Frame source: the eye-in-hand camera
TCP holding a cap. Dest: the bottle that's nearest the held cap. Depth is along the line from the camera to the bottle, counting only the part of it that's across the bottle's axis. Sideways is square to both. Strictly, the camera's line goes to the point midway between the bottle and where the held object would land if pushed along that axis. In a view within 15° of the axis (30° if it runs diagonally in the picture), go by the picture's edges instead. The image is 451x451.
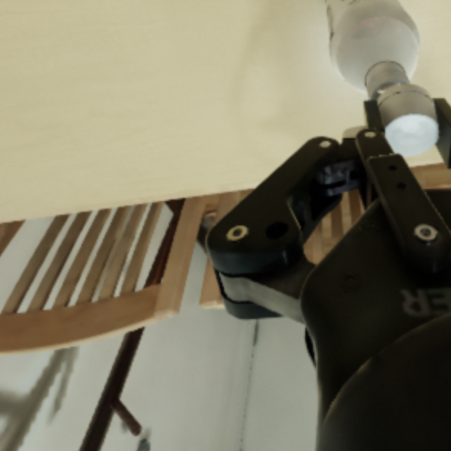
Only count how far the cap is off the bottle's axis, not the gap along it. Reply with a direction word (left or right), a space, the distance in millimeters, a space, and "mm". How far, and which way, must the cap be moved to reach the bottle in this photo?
left 4.1 mm
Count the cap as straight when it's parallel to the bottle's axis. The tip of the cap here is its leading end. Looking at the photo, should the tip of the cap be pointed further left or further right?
It should be pointed further left.
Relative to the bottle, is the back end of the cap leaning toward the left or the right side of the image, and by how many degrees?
Toward the left side, 4 degrees
